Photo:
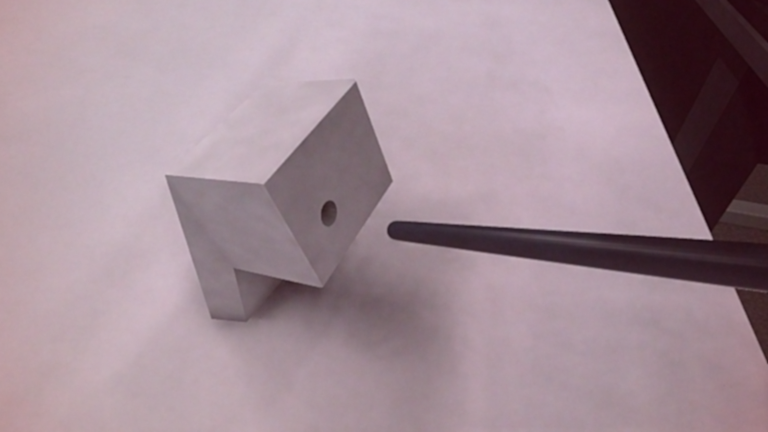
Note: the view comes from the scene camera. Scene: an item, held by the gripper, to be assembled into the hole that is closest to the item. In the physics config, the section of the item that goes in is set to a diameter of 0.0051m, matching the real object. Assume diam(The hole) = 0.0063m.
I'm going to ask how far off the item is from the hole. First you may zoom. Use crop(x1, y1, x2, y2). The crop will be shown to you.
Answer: crop(230, 140, 450, 360)
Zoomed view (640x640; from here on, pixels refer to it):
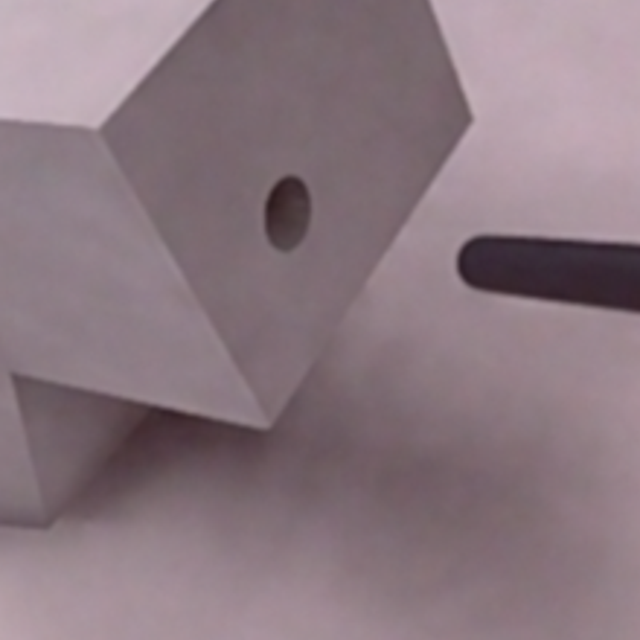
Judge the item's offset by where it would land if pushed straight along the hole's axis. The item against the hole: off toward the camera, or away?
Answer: away
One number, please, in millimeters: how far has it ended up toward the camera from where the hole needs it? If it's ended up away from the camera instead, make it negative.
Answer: -1.5 mm
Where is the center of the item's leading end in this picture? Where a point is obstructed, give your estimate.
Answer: (461, 261)
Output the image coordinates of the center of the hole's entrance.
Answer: (288, 213)
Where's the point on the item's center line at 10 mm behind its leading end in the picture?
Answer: (578, 272)
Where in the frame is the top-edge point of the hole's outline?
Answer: (293, 175)
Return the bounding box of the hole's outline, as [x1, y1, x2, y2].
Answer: [263, 175, 311, 252]
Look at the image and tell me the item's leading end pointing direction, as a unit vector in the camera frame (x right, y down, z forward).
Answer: [-0.84, -0.07, 0.54]
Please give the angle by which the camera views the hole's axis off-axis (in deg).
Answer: 53°
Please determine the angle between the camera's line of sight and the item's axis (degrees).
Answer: 58°
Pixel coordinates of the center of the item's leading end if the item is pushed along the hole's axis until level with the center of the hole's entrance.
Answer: (296, 238)
